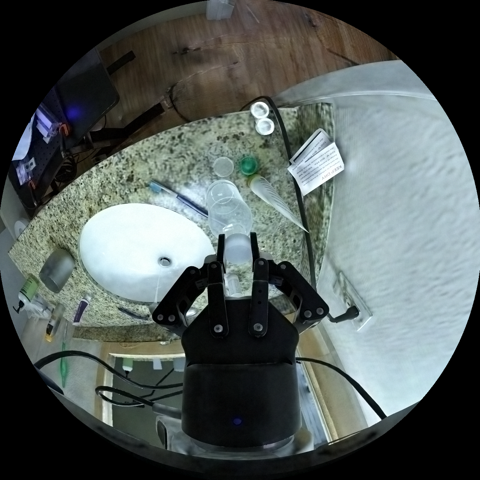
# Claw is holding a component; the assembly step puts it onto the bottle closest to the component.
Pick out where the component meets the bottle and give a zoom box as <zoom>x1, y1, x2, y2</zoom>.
<zoom>190, 200, 290, 300</zoom>
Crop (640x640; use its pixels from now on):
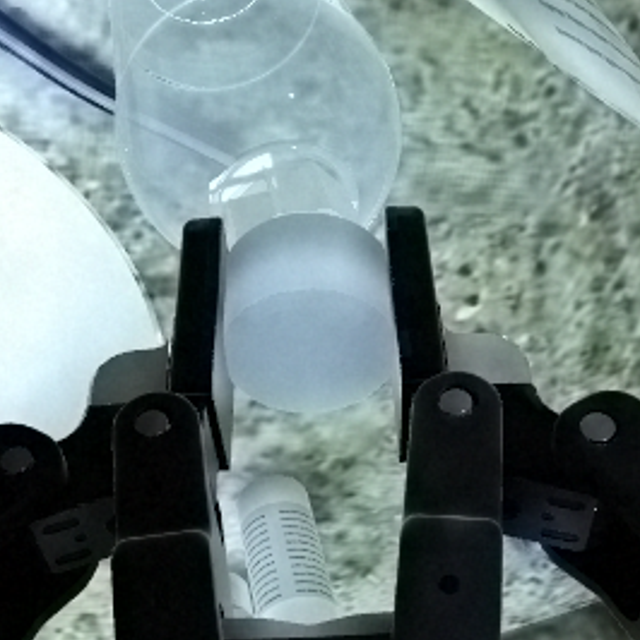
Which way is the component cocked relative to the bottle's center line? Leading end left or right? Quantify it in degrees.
right, 10 deg
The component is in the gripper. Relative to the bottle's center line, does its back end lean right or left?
left
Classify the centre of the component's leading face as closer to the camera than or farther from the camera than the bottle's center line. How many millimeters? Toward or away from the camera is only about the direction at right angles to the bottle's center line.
0.0 mm
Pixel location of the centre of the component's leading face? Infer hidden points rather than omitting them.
(307, 279)
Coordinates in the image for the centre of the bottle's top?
(303, 264)
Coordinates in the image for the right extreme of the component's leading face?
(391, 263)
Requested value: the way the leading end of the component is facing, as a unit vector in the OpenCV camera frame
[-0.03, -0.64, 0.77]
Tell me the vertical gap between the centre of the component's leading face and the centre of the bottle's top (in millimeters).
4.3 mm
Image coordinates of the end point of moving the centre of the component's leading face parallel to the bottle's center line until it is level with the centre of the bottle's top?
(302, 264)
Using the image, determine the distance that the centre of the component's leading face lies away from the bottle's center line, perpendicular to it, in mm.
0.1 mm
